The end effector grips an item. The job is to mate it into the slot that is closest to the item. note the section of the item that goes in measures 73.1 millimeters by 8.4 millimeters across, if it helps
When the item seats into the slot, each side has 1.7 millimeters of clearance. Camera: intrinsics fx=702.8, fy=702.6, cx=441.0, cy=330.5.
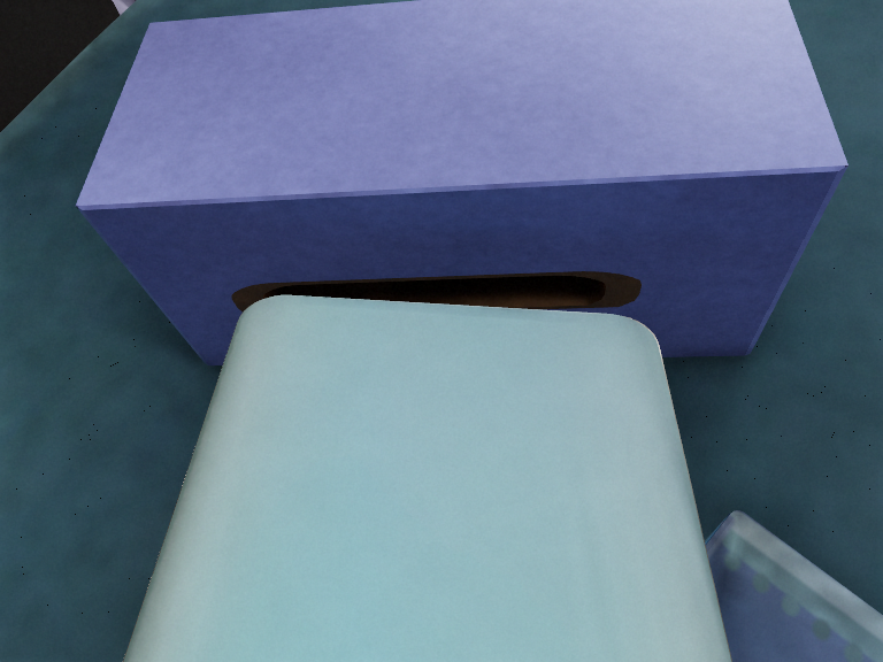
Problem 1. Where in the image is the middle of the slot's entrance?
(430, 295)
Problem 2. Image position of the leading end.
(448, 310)
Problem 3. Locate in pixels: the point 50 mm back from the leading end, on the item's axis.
(439, 581)
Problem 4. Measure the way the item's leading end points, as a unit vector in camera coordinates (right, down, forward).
[0.03, -0.73, 0.69]
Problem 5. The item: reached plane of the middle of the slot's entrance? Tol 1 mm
no
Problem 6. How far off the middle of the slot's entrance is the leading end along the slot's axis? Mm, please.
19.6 mm
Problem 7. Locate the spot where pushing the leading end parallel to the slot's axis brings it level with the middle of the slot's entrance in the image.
(451, 225)
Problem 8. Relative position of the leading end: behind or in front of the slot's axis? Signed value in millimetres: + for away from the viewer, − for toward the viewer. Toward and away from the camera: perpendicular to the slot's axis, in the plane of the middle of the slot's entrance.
-24.2
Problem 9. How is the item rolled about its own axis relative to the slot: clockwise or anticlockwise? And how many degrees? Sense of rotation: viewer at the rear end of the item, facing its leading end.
clockwise, 9°
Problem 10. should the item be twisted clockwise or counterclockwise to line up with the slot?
counterclockwise
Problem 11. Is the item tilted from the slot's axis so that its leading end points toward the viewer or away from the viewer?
away
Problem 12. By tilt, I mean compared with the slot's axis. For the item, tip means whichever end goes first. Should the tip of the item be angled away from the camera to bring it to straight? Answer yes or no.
no
